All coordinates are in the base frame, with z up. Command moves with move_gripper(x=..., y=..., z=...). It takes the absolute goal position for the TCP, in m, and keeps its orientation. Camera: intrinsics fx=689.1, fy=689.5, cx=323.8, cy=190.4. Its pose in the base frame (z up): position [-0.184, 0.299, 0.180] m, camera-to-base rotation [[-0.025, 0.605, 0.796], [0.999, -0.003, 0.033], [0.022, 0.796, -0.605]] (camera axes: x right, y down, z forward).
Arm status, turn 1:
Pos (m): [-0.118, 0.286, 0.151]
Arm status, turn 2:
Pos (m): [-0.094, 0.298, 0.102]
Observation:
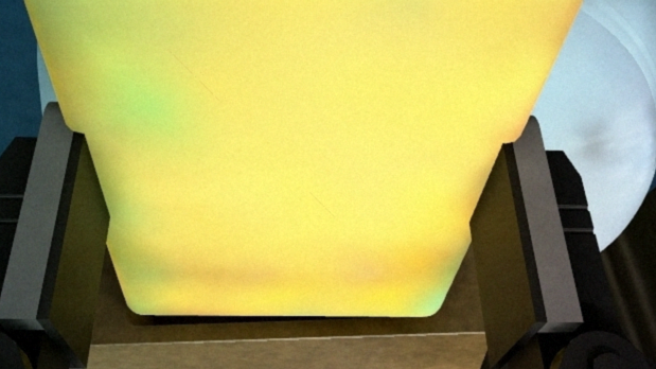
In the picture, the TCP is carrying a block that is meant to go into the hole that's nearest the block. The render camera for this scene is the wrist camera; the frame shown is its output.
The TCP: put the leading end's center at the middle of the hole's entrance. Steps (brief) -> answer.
Now at [-0.094, 0.298, 0.102]
Move by [0.005, -0.002, -0.003]
x: -0.094 + 0.005 = -0.089
y: 0.298 - 0.002 = 0.296
z: 0.102 - 0.003 = 0.099
Answer: move_gripper(x=-0.089, y=0.296, z=0.099)
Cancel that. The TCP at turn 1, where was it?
[-0.118, 0.286, 0.151]
